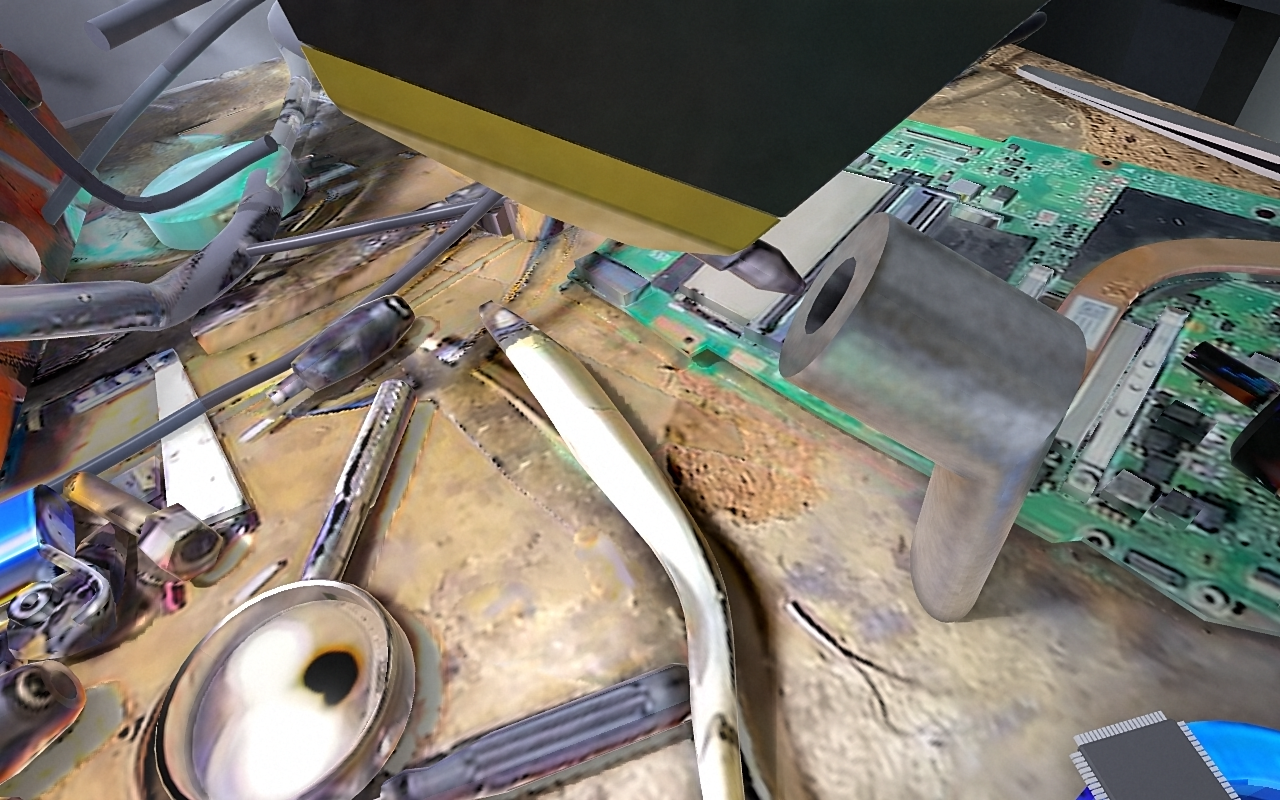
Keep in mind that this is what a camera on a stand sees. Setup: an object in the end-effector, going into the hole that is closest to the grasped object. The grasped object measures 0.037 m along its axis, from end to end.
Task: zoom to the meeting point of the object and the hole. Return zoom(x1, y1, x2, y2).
zoom(700, 210, 890, 400)
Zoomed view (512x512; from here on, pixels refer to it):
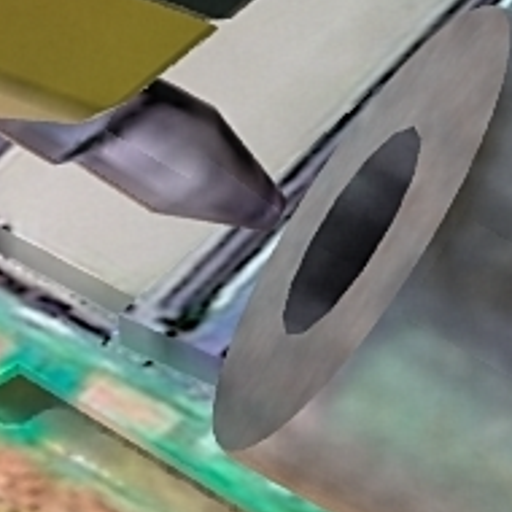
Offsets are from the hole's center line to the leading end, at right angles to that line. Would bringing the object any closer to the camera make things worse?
Yes
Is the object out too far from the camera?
No
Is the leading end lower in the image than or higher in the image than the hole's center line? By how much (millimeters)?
1.0 mm lower
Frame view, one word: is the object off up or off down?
down
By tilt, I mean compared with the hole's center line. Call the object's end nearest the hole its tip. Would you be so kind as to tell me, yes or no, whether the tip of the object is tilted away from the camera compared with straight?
Yes
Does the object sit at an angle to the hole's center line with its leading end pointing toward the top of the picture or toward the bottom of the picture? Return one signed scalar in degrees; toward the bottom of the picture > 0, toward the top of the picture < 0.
1
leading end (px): (275, 214)
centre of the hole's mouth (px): (349, 231)
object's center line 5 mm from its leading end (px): (191, 165)
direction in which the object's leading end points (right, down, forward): [0.87, 0.45, 0.19]
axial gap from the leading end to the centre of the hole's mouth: 4.0 mm
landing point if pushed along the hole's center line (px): (343, 253)
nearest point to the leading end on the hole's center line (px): (281, 193)
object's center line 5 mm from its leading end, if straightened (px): (189, 165)
